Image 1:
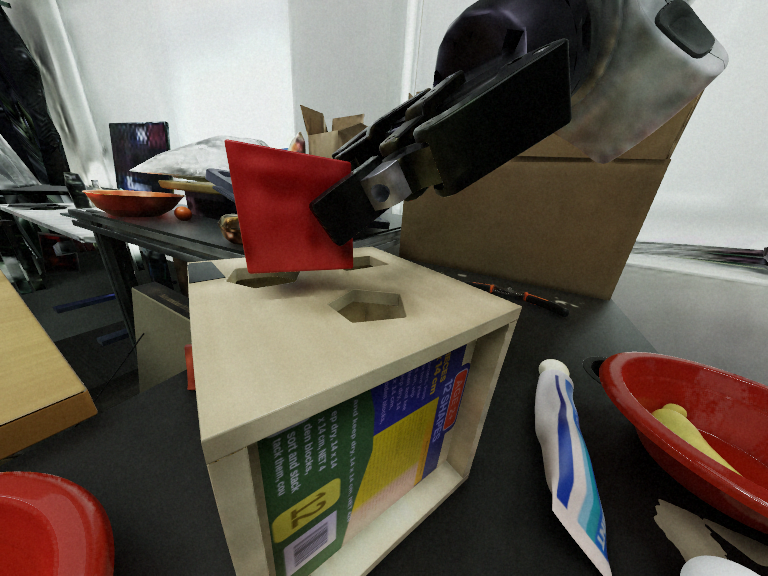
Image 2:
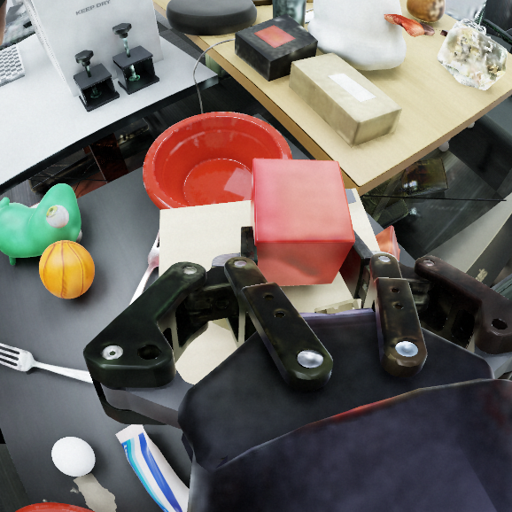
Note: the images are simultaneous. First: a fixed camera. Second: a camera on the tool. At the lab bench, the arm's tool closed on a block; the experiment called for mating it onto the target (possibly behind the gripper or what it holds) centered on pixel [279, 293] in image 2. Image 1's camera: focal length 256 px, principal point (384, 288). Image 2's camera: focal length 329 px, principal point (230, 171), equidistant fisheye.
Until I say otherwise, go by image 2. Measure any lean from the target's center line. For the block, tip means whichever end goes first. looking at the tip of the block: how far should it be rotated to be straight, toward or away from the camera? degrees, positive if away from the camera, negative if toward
-3°
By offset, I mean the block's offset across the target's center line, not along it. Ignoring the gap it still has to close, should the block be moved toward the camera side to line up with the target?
Yes
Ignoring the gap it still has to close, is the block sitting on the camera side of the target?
No
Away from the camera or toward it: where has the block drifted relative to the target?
Away from it
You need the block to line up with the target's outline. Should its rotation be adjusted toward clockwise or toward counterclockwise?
It should be adjusted toward counterclockwise.
